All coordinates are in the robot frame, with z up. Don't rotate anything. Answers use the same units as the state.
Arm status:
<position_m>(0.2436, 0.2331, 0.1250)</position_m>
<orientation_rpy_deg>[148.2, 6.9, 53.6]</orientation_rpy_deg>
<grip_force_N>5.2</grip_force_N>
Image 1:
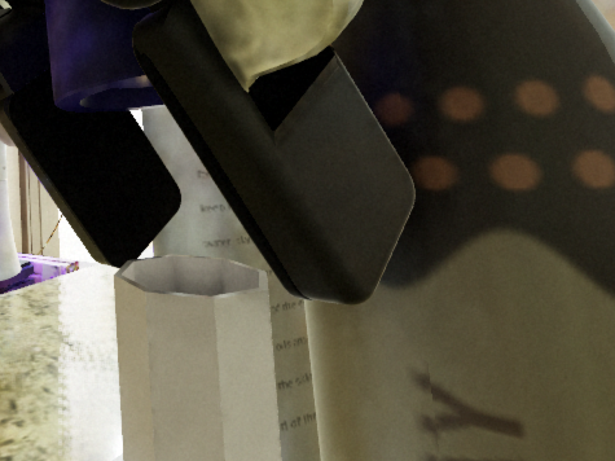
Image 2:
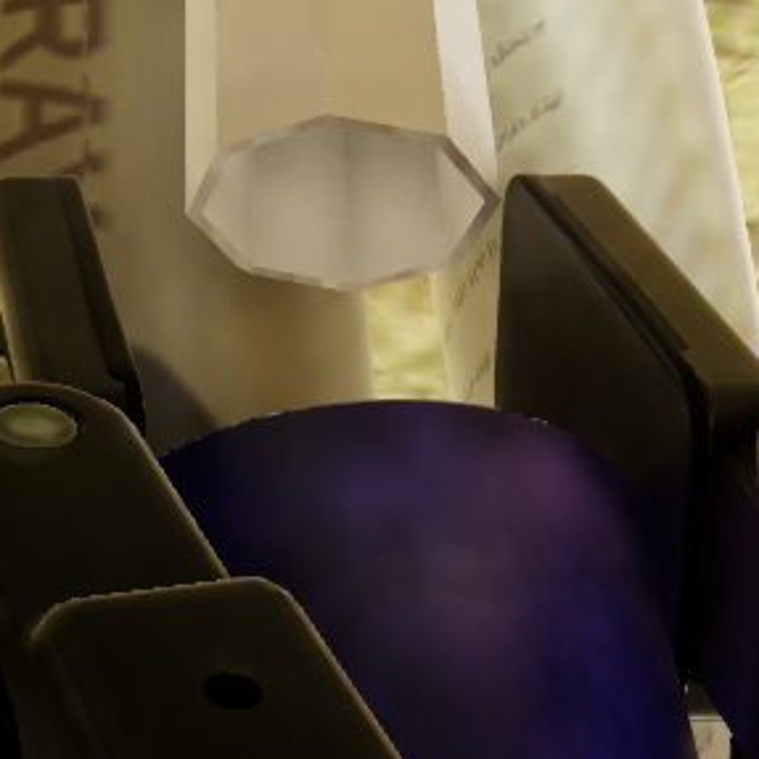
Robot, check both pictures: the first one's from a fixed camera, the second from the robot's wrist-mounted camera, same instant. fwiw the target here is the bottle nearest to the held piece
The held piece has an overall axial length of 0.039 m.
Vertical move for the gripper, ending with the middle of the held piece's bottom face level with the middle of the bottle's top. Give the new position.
(0.2436, 0.2331, 0.0964)
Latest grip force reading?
5.2 N
